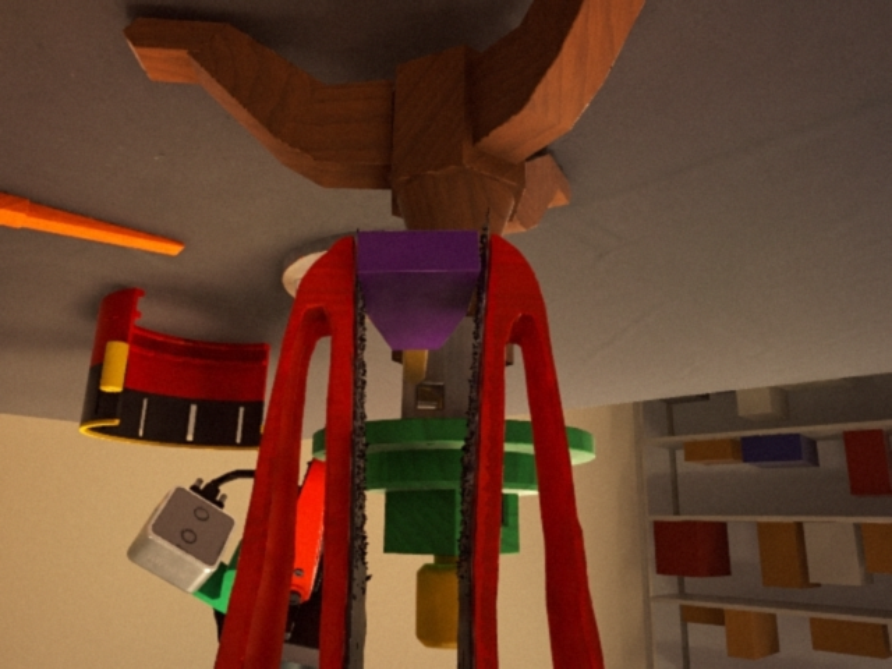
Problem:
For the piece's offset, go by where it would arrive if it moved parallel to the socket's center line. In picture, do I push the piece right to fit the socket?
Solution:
Yes
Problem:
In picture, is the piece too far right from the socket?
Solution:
No
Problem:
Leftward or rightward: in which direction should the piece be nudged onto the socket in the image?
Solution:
Rightward
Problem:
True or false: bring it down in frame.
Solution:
True
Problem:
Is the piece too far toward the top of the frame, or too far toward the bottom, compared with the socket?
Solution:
Too far toward the top
